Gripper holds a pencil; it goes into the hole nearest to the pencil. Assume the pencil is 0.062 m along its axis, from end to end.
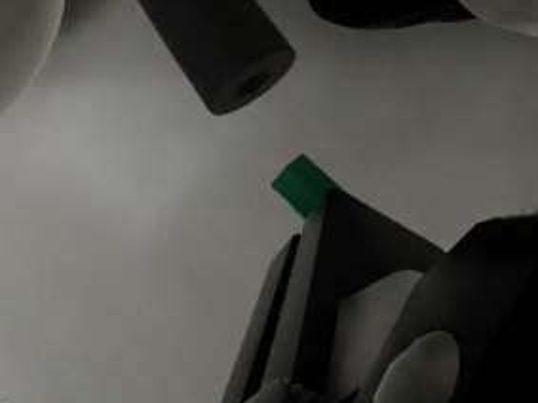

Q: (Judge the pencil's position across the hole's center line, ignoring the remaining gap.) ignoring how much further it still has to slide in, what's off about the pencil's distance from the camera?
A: it's too close

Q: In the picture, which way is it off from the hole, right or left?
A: left

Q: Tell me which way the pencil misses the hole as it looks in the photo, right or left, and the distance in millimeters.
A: Left, 4.3 millimeters

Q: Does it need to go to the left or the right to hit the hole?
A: right

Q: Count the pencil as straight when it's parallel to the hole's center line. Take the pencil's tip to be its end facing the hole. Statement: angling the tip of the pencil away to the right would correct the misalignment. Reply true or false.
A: true

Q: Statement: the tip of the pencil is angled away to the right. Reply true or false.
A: false
